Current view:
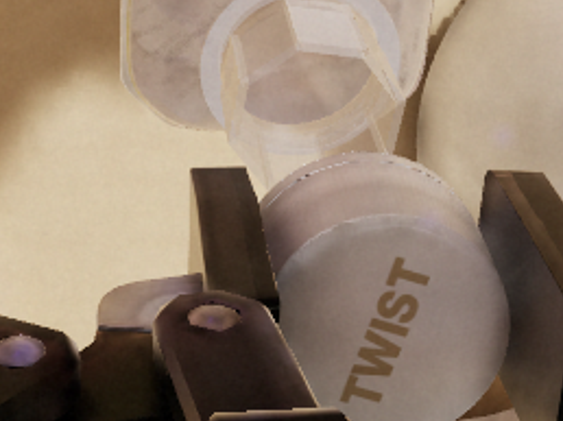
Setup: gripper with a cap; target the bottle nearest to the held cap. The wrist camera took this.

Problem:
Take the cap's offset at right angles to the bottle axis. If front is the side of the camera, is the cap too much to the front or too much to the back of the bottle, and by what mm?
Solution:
Too much to the back, 8.3 mm.
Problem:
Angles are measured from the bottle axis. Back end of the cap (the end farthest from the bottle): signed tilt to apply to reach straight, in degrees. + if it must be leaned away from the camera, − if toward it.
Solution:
10°
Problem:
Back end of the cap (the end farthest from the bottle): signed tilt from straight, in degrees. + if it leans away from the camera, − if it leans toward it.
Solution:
-10°
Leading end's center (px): [357, 265]
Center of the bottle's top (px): [316, 122]
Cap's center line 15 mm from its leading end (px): [377, 312]
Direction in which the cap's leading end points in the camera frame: [0.01, -0.28, 0.96]
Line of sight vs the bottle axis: 28°
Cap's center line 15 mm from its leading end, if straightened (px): [377, 332]
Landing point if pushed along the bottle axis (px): [329, 169]
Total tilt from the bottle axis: 10°
